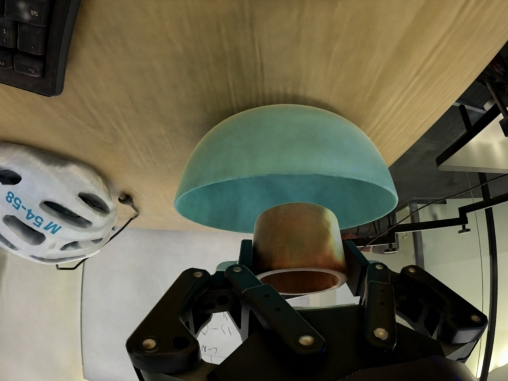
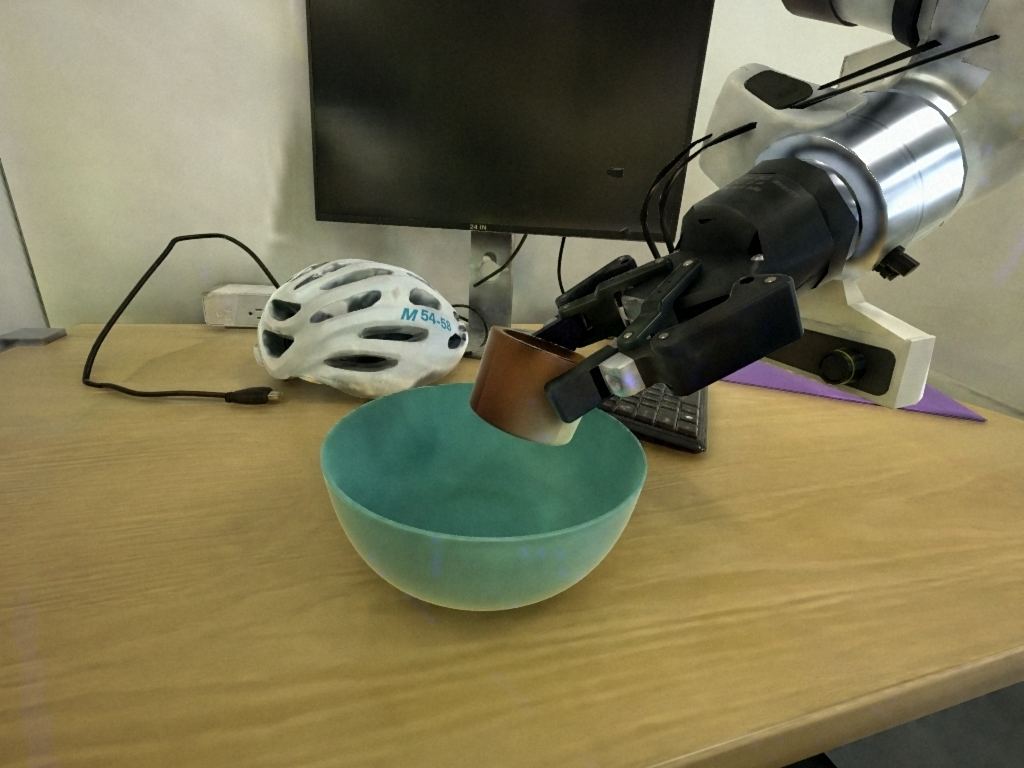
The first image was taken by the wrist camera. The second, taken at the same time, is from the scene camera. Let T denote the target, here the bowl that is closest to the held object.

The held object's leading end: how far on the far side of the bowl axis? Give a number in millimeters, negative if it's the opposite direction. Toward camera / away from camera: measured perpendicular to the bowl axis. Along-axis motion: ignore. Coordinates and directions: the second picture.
0
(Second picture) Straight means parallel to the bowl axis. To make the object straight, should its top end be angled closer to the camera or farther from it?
It should be angled closer to the camera.
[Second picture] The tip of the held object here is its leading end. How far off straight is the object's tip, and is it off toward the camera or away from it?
7°, toward the camera
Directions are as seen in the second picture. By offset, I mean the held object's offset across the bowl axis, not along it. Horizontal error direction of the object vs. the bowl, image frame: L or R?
R
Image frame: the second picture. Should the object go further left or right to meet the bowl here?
left
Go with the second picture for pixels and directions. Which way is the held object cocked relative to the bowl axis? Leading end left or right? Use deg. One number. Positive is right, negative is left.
-17
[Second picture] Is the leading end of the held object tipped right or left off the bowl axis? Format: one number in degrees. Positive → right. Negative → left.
-17
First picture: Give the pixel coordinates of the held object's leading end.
(296, 223)
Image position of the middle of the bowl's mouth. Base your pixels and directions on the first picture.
(286, 216)
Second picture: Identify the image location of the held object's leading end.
(519, 421)
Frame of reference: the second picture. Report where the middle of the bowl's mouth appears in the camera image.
(487, 435)
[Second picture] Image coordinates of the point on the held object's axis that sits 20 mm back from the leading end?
(531, 388)
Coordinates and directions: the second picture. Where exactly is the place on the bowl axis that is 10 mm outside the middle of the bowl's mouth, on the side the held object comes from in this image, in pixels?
(488, 418)
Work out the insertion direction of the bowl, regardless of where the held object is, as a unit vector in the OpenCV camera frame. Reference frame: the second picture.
[-0.06, 0.94, 0.34]
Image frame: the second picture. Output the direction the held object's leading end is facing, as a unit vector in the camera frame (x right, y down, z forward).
[-0.34, 0.92, 0.20]
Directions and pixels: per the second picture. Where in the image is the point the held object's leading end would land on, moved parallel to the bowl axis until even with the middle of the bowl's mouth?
(517, 437)
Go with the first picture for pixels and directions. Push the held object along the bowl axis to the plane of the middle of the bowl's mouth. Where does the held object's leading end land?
(295, 211)
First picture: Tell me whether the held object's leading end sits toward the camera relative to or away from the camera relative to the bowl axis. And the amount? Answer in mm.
15 mm toward
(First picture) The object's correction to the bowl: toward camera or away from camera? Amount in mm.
Away from camera, 15 mm.
